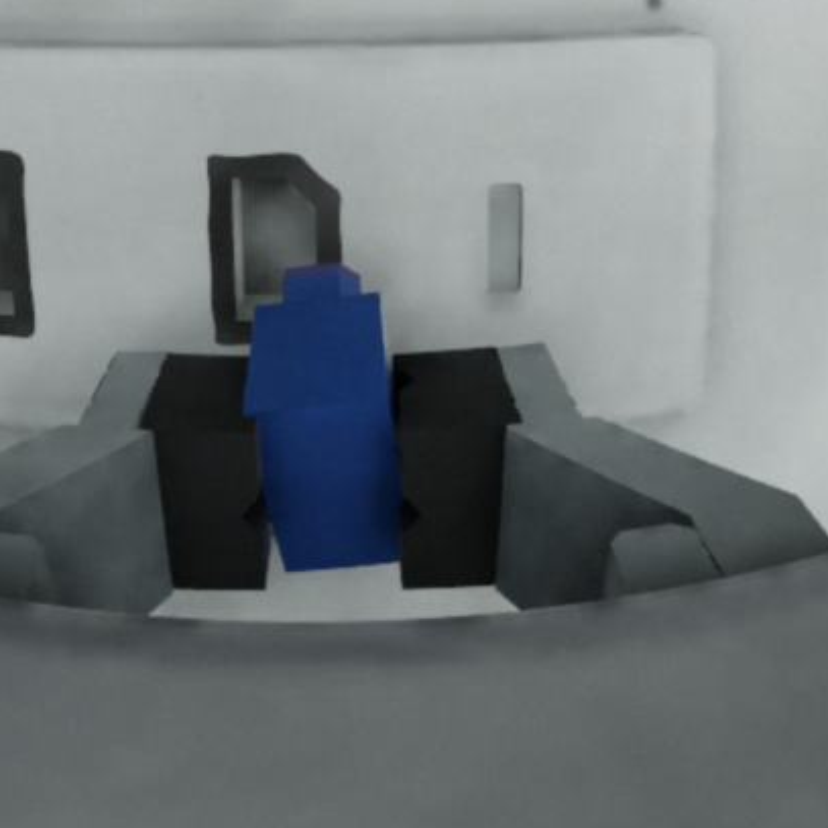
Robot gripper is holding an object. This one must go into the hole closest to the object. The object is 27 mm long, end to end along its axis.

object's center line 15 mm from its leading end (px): (332,411)
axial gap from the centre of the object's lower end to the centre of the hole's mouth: 9 mm
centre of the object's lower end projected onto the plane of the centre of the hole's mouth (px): (332,301)
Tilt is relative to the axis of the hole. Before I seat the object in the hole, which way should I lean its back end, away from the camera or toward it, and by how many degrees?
Toward the camera, by 15 degrees.
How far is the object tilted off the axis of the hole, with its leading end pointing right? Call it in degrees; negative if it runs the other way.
-1
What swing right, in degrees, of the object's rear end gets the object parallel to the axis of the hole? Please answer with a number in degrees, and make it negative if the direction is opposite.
-1
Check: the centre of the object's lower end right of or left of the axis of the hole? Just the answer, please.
right
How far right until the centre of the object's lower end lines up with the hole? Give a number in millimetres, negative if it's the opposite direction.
-7
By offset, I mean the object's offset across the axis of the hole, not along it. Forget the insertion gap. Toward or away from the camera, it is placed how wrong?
Too far away from the camera
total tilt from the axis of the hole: 15°
